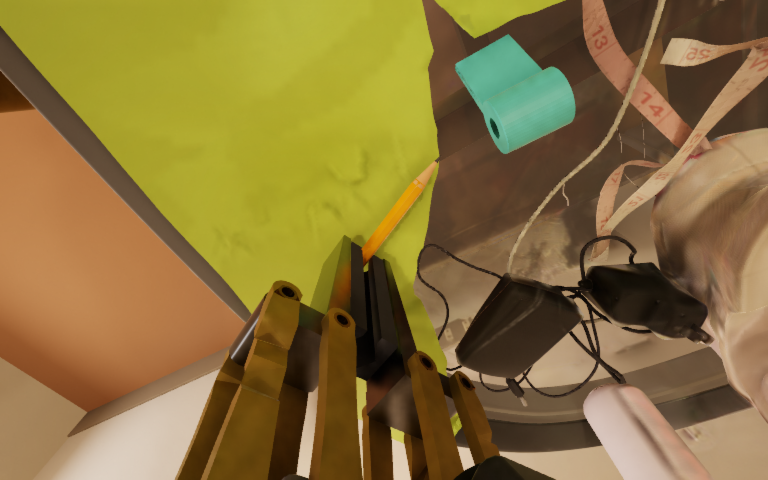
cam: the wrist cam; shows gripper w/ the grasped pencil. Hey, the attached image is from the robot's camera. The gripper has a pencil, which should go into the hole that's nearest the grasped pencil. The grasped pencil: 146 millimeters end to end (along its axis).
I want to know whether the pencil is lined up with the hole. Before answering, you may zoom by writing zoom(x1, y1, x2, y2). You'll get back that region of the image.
zoom(330, 70, 520, 260)
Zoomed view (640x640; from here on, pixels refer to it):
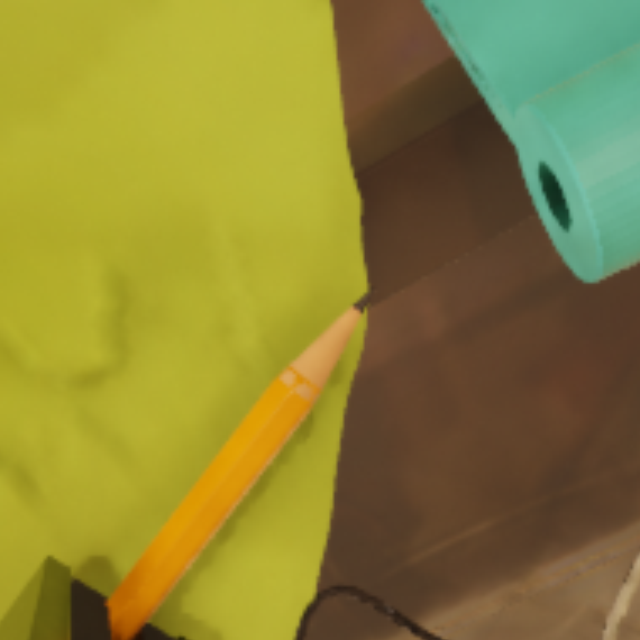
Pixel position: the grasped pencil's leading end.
(373, 288)
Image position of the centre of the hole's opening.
(554, 196)
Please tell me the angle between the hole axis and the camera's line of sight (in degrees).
77.0
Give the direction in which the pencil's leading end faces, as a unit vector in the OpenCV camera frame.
[0.59, -0.76, -0.28]
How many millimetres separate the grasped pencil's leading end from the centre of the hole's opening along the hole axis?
27.1 mm
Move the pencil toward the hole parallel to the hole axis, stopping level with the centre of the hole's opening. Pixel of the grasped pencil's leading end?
(555, 196)
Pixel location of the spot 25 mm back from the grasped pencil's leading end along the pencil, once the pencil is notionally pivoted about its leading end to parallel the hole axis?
(217, 366)
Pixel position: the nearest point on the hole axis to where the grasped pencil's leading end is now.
(373, 288)
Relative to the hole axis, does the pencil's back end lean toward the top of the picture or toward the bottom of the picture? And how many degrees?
26.9° down
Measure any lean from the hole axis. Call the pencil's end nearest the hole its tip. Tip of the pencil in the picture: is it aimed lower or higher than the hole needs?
higher
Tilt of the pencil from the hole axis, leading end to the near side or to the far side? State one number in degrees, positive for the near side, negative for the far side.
1.7
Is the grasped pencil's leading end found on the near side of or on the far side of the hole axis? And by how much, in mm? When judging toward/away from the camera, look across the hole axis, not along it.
0.4 mm to the near side
